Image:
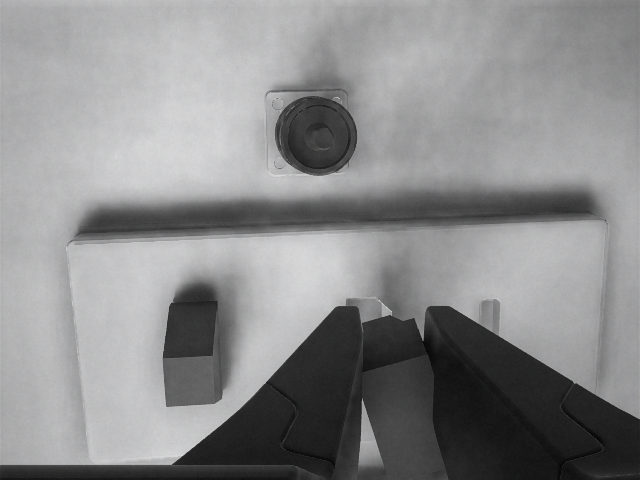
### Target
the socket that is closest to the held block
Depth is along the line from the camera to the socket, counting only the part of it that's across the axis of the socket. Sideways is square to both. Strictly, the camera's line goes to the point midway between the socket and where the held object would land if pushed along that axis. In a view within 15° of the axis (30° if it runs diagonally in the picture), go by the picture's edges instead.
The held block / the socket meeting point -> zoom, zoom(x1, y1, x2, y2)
zoom(240, 260, 460, 480)
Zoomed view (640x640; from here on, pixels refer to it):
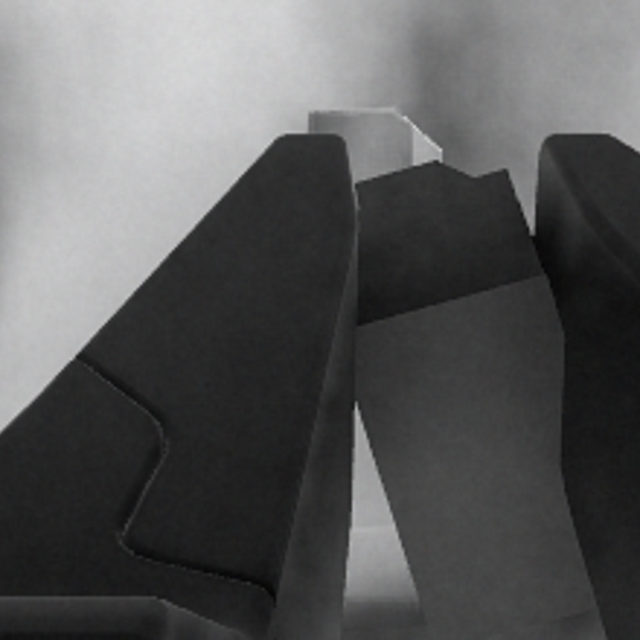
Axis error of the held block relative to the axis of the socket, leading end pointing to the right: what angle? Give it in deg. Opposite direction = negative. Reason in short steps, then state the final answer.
Leading end at (442, 273)
20 mm back along its center line: (476, 414)
If it were straight, that would be at (513, 400)
The difference has a component of 39.5 px to the left
At about 16.79 px/mm, that's 39.5 / 16.79 = 2.4 mm
Its tail end leans asin(2.4 / 20) = 7° that way, so its leading end points to the right
Answer: 7
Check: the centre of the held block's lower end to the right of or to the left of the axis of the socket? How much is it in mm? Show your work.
Leading end at (442, 273), socket at (371, 225)
Gap along the axis ≈ 10.2 mm
Pushed straight in, it lands at (413, 222)
Its miss has a component of 38.9 px to the right
Scale that way ≈ 13.2 px/mm
Offset = 38.9 / 13.2 = 2.9 mm
Answer: Right, 2.9 mm
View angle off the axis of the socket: 23°
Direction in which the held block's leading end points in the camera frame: [0.01, -0.24, 0.97]
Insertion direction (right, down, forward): [-0.10, -0.20, 0.97]
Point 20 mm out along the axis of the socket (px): (425, 334)
